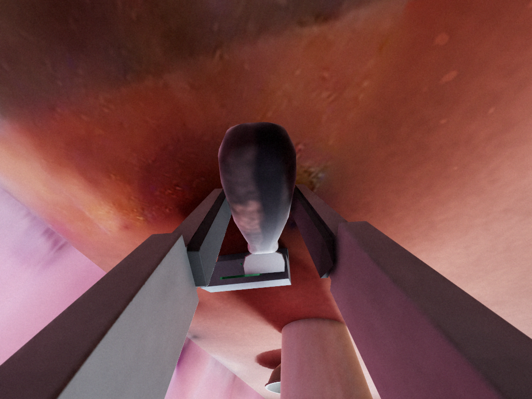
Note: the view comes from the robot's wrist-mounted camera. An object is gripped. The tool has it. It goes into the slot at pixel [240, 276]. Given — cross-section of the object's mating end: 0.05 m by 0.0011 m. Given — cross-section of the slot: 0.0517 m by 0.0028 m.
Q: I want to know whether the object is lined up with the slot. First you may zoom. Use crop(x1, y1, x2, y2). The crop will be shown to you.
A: crop(130, 120, 350, 340)
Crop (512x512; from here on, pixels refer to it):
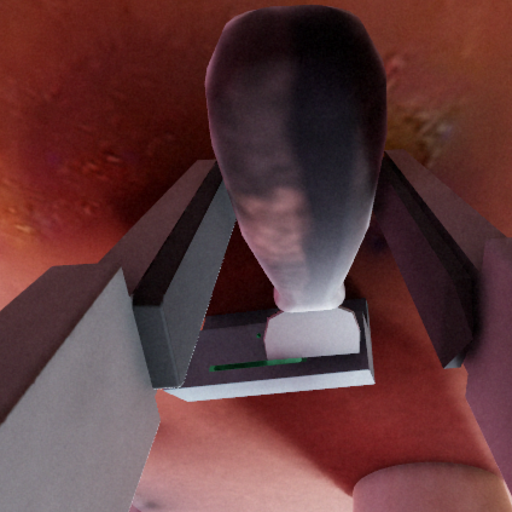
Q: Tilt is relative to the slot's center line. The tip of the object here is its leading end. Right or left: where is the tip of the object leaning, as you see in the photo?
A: left
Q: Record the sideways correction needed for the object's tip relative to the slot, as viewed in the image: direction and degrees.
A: Right, 12°
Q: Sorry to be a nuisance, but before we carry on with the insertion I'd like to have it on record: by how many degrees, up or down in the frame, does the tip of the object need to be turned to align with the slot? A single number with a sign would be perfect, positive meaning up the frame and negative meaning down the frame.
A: -4°
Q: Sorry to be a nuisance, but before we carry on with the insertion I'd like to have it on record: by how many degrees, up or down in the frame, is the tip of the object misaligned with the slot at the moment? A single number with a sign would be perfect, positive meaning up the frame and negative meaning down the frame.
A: +4°
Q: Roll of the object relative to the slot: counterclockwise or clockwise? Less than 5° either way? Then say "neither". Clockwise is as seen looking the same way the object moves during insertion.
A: neither
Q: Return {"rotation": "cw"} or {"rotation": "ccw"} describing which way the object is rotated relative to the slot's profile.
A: {"rotation": "ccw"}
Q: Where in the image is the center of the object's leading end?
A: (313, 355)
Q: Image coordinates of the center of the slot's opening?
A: (257, 364)
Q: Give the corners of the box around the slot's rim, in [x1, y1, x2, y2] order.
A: [214, 357, 301, 370]
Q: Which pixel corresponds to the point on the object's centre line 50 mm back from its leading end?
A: (311, 328)
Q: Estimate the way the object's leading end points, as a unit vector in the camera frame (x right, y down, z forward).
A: [0.01, 0.59, 0.81]
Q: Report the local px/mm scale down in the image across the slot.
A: 1.9
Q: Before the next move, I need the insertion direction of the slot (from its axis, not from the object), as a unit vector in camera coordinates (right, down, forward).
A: [0.21, 0.62, 0.75]
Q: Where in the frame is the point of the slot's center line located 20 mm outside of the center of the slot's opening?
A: (244, 353)
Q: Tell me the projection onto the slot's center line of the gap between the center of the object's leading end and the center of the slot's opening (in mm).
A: 7.2 mm
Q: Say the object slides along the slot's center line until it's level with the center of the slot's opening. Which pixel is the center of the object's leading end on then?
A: (316, 359)
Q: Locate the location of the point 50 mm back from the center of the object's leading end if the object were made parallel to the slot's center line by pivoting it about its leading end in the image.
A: (288, 322)
